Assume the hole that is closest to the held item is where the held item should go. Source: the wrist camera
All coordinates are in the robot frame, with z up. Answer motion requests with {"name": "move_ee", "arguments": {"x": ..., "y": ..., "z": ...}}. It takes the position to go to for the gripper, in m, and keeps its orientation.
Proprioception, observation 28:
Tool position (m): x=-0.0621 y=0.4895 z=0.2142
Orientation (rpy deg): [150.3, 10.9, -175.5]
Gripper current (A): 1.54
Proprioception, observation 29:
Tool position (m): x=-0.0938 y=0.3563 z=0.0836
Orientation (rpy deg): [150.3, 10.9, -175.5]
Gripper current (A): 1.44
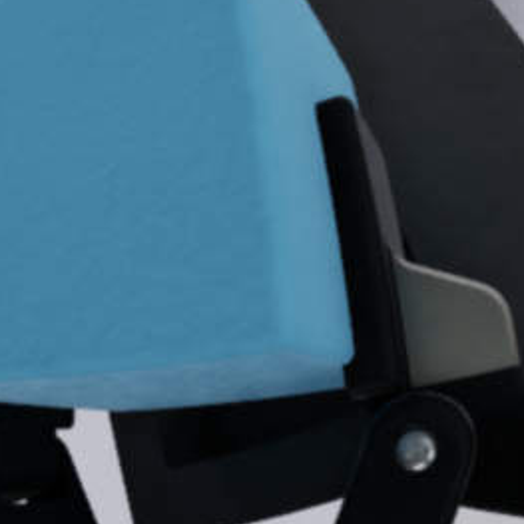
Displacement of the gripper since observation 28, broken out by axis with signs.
x=-0.0317 y=-0.1332 z=-0.1306
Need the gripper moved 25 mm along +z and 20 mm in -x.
{"name": "move_ee", "arguments": {"x": -0.1138, "y": 0.3563, "z": 0.1086}}
